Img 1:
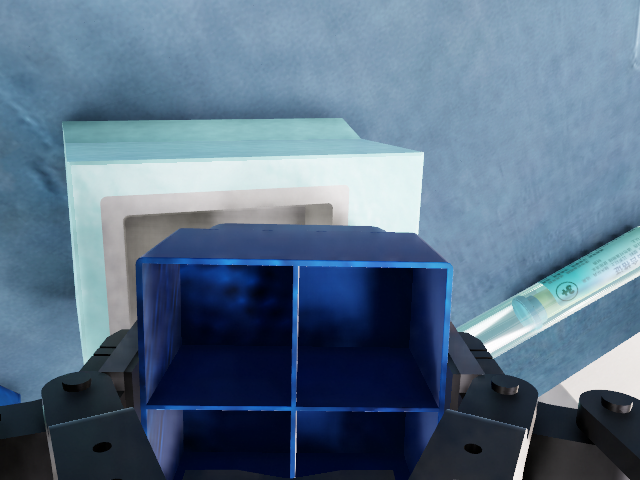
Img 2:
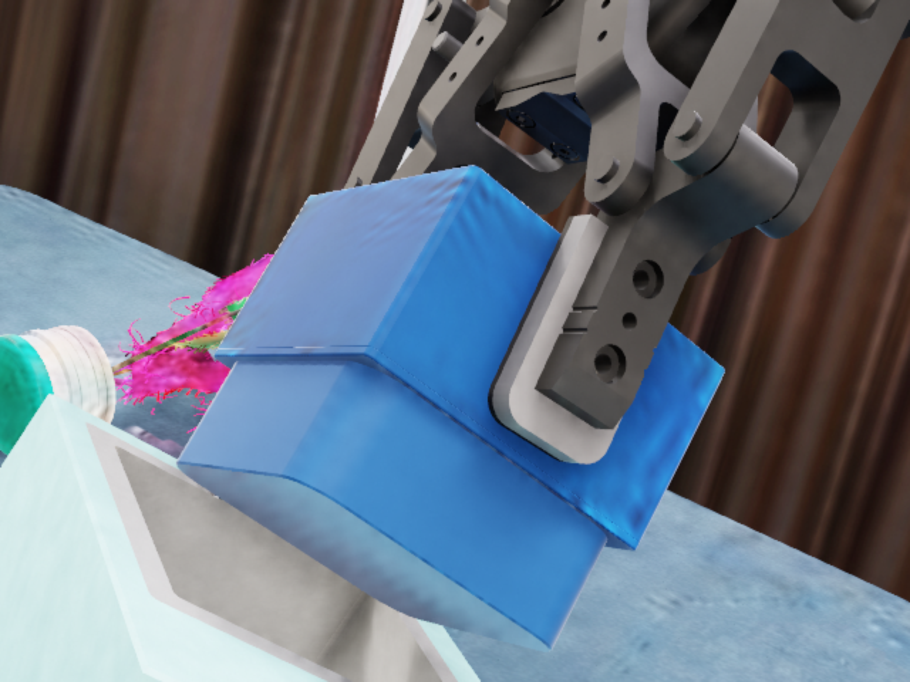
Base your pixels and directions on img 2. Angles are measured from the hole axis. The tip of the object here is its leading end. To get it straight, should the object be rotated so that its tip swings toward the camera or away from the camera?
Away from the camera

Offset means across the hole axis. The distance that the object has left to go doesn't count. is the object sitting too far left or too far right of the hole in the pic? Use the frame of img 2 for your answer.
too far right

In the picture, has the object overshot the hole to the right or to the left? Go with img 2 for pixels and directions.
It has overshot to the right.

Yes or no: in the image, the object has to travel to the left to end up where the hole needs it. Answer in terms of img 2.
Yes

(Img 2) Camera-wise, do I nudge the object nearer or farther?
farther

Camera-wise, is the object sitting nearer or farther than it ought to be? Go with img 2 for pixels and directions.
nearer

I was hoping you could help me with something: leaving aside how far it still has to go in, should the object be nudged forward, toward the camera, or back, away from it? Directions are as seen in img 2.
back

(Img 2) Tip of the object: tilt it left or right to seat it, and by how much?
Left by 5°

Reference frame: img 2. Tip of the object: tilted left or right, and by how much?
Right by 5°

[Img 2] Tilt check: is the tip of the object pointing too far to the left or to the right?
right
